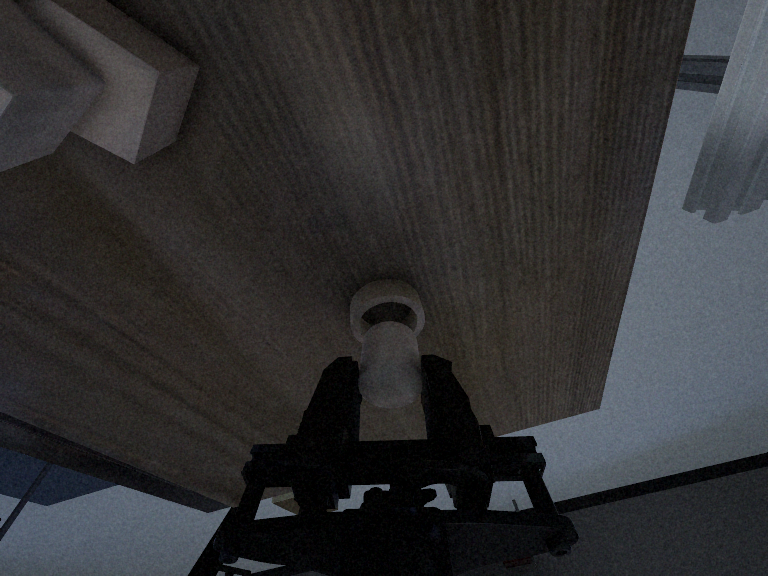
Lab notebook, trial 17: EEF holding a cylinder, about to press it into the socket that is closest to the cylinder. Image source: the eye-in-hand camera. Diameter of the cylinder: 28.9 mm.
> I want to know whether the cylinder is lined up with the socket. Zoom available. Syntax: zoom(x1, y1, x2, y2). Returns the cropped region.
zoom(340, 280, 480, 420)
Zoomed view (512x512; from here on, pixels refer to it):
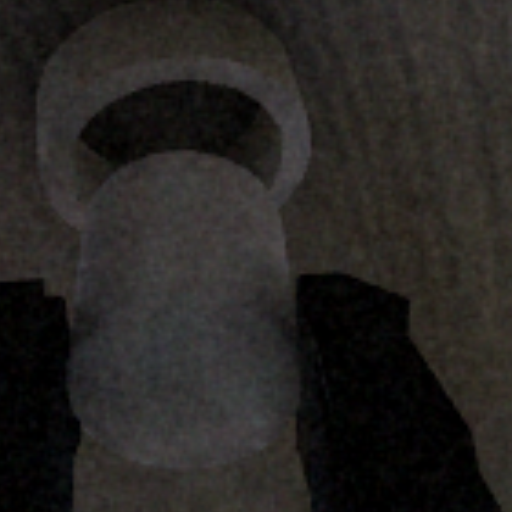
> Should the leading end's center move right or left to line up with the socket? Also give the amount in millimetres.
right, 1.0 mm
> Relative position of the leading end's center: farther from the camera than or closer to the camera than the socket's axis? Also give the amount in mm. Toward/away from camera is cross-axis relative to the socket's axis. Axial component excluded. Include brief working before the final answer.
Leading end at (182, 233), socket at (177, 163)
Gap along the axis ≈ 9.7 mm
Pushed straight in, it lands at (174, 185)
Its miss has a component of 20.8 px farther from the camera
Scale that way ≈ 4.61 px/mm
Offset = 20.8 / 4.61 = 4.5 mm
Answer: farther, 4.5 mm
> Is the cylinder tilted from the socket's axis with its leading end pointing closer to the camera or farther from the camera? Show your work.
Leading end at (182, 233)
30 mm back along its center line: (184, 387)
If it were straight, that would be at (212, 419)
The difference has a component of 30.0 px closer to the camera
At about 4.6 px/mm, that's 30.0 / 4.6 = 6.5 mm
Its tail end leans asin(6.5 / 30) = 13° that way, so its leading end points farther from the camera
Answer: farther
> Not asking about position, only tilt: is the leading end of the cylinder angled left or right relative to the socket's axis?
right
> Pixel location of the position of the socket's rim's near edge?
(164, 84)
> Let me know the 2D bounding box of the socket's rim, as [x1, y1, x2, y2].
[70, 82, 281, 235]
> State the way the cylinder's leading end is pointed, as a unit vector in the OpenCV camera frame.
[0.01, -0.45, 0.89]
